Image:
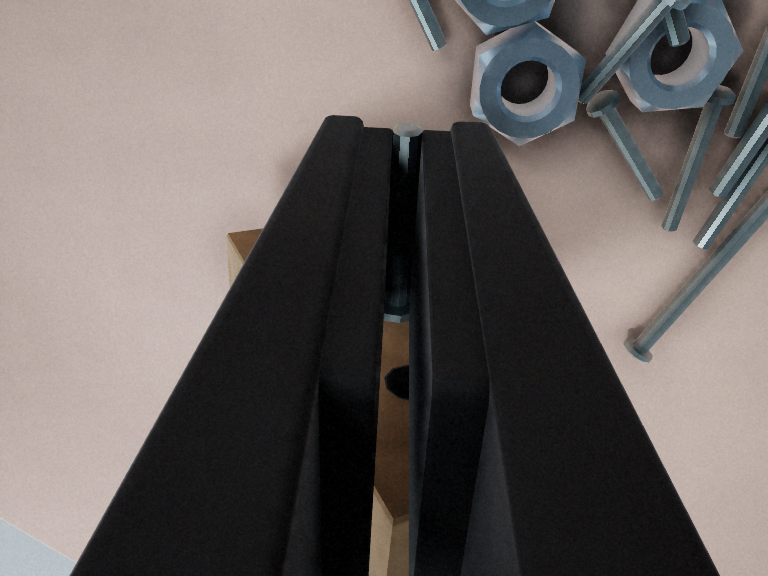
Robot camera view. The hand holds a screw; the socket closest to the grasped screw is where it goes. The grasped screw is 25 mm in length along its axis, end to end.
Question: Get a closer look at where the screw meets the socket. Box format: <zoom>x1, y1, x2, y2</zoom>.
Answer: <zoom>170, 10, 640, 480</zoom>
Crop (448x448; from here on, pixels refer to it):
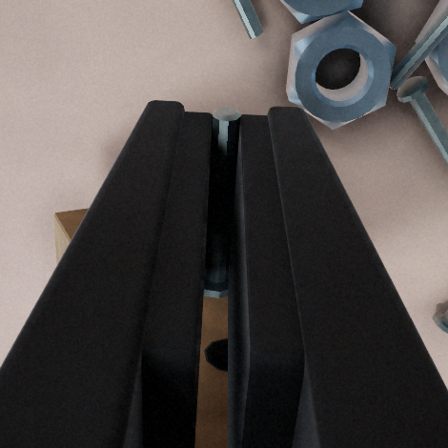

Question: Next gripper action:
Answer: Tilt the screw's back end 8 deg away from the viewer, pivoting on its leading end. Shift the screw 3.0 mm to the right and 1.7 mm away from the viewer. Then slide it straight in.

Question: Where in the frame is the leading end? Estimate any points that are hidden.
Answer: (215, 290)

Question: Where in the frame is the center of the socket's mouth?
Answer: (230, 355)

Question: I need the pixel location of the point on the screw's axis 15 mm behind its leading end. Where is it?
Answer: (221, 191)

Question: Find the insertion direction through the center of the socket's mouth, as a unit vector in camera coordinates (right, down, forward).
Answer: [-0.07, 0.85, 0.52]

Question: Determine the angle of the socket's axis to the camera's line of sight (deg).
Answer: 51

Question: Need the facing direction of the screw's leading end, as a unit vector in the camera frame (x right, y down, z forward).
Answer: [-0.03, 0.77, 0.63]

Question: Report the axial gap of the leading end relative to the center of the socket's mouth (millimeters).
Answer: 11.7

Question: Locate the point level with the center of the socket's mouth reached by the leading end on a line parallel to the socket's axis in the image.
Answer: (208, 360)
